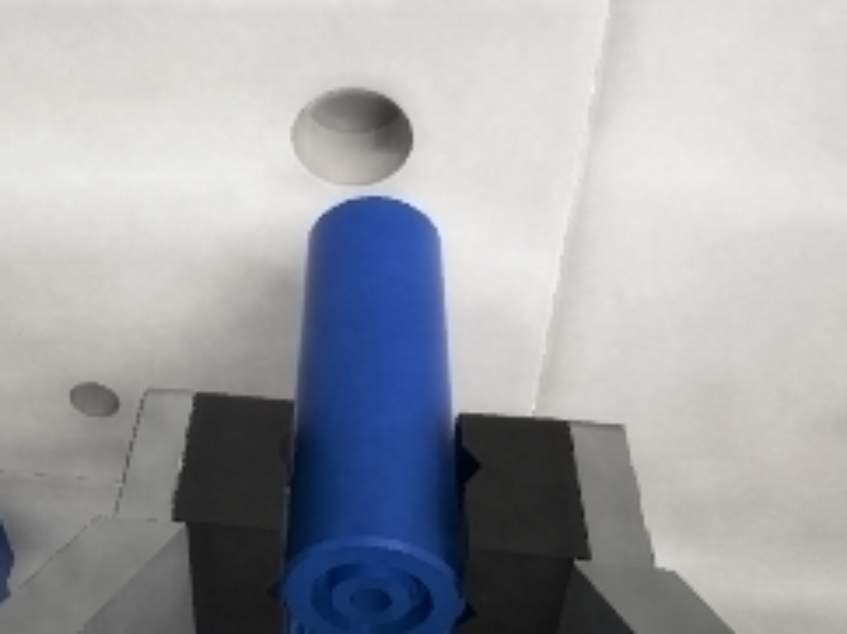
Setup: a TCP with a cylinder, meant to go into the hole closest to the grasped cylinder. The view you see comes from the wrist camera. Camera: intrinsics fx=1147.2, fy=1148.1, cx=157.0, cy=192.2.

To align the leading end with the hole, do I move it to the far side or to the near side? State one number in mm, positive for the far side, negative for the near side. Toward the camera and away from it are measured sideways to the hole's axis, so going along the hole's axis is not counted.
3
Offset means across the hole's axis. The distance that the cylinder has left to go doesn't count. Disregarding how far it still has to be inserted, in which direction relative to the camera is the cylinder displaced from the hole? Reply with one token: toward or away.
toward
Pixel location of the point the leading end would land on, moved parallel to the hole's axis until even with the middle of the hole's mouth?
[376, 125]
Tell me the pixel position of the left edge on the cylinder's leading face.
[307, 244]
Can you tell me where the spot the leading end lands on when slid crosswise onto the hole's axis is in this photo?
[345, 262]
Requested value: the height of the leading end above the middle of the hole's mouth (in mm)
26
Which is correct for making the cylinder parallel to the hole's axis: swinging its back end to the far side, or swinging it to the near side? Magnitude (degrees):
1° to the far side
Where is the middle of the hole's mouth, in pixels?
[351, 139]
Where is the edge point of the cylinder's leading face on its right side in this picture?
[441, 249]
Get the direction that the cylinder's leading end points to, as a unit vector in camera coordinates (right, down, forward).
[0.16, -0.59, 0.79]
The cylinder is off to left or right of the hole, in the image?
Right
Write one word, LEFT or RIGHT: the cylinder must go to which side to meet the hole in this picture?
LEFT
